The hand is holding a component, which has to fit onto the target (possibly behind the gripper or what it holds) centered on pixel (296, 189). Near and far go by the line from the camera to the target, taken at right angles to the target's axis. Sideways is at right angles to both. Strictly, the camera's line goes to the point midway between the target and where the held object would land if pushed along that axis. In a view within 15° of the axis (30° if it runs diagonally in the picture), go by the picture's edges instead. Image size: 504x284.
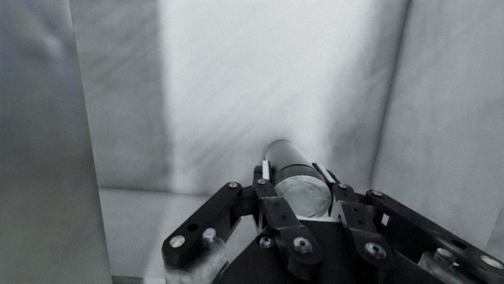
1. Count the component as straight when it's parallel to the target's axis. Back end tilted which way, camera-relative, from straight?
Away from the camera.

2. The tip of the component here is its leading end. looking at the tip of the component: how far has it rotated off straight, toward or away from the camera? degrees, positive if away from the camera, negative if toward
-9°

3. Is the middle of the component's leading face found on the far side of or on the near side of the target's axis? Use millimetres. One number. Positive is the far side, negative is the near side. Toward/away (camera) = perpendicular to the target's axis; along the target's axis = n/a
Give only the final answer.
-2.3

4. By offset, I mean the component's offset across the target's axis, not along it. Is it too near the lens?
Yes

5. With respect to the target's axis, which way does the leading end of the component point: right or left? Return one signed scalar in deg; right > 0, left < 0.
6

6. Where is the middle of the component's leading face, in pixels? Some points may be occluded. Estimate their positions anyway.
(297, 189)

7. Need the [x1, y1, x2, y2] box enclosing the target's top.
[270, 163, 324, 212]

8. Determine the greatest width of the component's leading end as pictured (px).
57 px

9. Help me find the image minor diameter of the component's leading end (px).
45 px

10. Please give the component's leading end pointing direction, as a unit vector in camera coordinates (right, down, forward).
[0.06, -0.40, 0.92]

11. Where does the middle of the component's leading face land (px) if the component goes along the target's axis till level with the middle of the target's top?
(295, 186)

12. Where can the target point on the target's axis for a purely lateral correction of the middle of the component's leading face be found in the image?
(298, 192)

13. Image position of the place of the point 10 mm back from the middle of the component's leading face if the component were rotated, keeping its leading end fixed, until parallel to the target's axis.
(299, 196)
